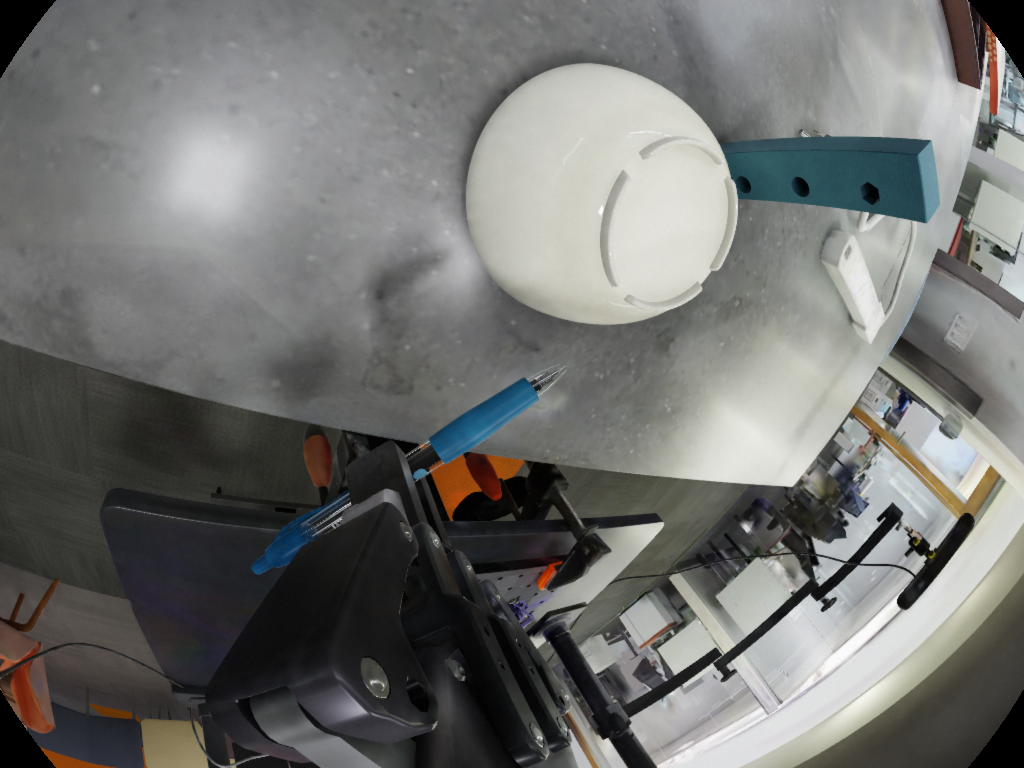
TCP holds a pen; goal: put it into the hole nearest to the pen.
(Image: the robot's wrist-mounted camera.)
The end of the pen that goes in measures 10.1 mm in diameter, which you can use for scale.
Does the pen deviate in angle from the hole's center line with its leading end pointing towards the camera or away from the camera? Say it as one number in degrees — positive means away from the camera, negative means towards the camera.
8
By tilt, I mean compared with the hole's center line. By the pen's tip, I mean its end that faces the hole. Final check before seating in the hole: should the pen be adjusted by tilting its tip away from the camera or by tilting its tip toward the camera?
It should be adjusted by tilting its tip 8° toward the camera.
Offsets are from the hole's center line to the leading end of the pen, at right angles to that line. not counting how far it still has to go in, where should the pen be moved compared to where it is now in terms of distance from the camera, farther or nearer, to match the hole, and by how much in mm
nearer, 4 mm
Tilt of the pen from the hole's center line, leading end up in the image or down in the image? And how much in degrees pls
2 degrees down
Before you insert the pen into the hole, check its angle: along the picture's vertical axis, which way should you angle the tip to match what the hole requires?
Up
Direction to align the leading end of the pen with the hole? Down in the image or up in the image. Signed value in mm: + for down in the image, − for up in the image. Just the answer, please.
-3
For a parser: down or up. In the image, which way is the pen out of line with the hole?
down
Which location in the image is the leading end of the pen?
(563, 366)
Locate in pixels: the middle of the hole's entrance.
(800, 187)
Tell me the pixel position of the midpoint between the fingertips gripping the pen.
(383, 469)
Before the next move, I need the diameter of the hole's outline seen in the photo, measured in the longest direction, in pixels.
23
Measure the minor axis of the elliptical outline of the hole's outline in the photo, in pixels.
15
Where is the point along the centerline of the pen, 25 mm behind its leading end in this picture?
(506, 405)
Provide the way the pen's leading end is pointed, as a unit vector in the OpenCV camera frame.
[0.83, -0.54, 0.15]
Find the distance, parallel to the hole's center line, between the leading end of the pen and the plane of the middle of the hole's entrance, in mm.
147 mm
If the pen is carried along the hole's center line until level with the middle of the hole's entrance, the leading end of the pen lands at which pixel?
(799, 195)
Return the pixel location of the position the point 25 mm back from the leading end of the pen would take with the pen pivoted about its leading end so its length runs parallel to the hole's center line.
(507, 406)
